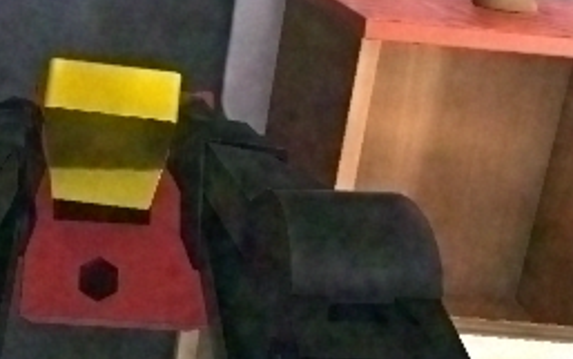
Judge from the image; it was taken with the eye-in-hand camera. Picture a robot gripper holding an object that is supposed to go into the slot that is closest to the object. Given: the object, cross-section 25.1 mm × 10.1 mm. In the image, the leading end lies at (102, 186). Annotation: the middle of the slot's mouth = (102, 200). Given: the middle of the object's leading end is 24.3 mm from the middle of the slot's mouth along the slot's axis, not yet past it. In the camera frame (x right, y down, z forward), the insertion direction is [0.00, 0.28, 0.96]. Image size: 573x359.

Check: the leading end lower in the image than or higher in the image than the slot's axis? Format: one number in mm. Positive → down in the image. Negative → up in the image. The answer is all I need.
0.3
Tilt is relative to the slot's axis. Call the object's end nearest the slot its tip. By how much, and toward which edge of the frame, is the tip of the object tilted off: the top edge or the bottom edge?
4° toward the bottom edge
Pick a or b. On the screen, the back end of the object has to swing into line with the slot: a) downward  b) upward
a
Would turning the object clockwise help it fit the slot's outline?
No.
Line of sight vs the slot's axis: 9°
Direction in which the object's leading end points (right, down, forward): [-0.01, 0.34, 0.94]
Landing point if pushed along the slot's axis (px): (101, 201)
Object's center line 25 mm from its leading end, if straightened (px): (103, 167)
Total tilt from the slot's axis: 4°
